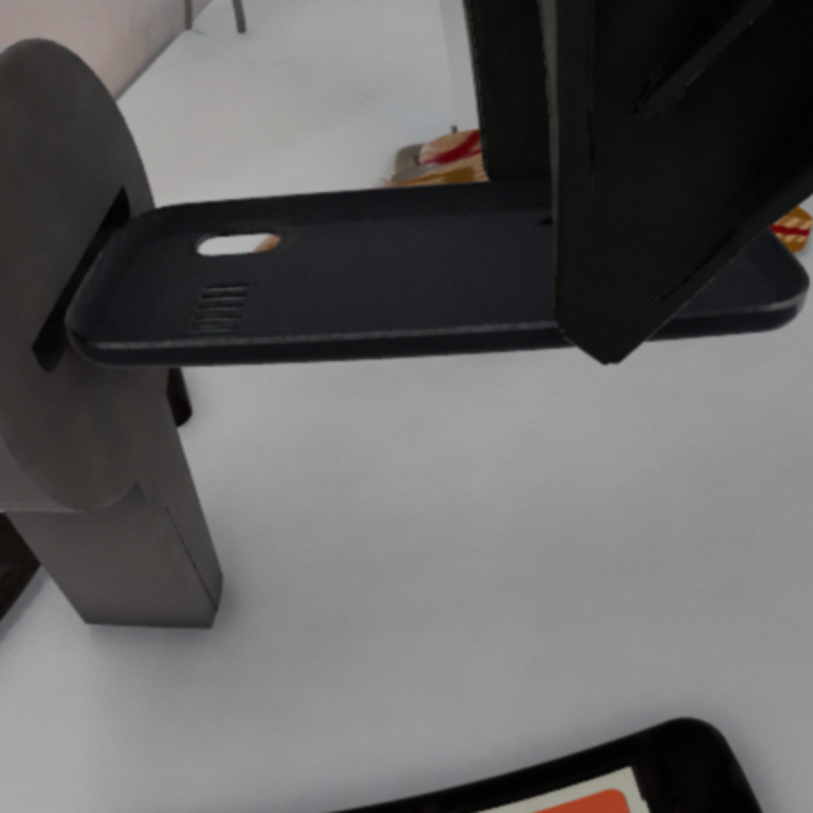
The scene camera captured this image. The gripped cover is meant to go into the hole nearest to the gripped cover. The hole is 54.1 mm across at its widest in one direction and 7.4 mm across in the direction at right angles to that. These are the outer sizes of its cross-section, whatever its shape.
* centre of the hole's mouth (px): (90, 270)
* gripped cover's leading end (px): (93, 279)
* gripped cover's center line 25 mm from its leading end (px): (232, 271)
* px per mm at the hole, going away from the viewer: 2.3
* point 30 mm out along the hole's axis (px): (254, 248)
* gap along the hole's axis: 1 mm
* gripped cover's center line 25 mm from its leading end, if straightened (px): (229, 261)
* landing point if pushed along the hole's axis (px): (90, 279)
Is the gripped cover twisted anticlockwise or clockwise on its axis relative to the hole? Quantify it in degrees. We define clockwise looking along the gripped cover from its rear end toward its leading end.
5° clockwise
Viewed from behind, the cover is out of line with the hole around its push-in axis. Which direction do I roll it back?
Counterclockwise
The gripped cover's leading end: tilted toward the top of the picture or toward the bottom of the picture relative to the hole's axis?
up
